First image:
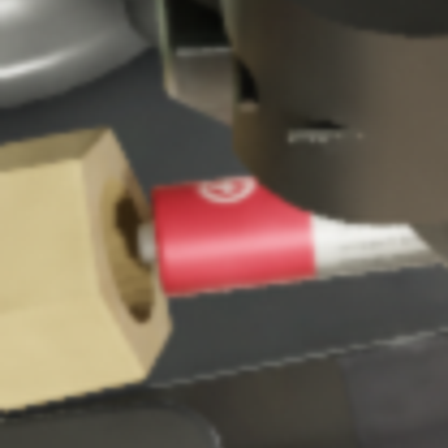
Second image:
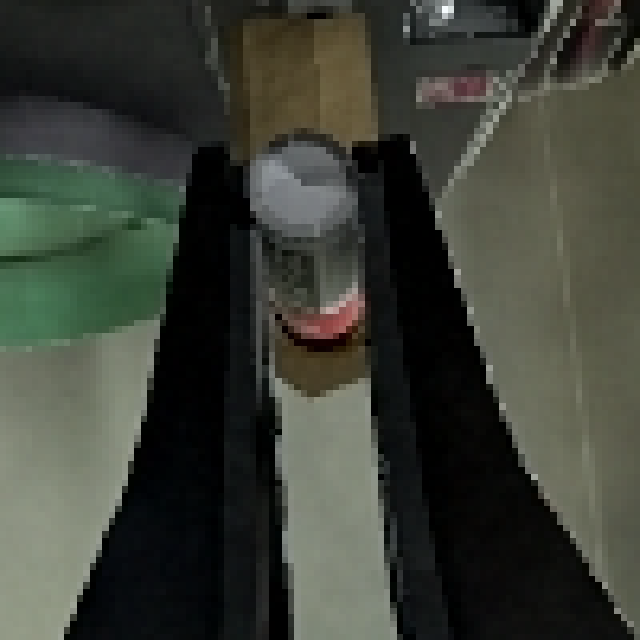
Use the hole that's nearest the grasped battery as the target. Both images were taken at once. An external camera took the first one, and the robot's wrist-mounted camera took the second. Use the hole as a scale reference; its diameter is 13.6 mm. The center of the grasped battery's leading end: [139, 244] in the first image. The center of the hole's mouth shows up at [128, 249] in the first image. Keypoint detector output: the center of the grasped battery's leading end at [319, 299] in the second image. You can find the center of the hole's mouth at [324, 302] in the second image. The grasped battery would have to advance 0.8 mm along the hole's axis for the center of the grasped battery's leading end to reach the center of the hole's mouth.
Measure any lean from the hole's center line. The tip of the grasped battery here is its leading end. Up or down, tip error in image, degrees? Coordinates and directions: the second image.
Down 13°
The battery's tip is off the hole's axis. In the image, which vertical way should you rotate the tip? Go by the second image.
Up
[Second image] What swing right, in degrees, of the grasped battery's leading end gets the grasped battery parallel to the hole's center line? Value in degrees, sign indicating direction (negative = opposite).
-3
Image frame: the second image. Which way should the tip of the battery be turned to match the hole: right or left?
Left
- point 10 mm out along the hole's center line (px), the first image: [249, 225]
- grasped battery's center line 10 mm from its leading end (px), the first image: [263, 230]
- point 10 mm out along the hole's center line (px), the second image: [325, 302]
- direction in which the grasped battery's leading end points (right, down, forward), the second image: [-0.04, 0.24, 0.97]
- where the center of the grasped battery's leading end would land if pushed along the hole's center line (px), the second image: [319, 299]
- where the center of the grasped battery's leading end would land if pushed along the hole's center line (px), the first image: [129, 246]
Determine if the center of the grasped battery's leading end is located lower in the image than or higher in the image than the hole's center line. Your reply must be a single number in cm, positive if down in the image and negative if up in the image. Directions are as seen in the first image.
-0.03
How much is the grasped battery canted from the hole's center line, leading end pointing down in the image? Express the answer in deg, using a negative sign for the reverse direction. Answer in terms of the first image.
-6
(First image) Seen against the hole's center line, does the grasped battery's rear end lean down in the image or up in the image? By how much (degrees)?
6° down
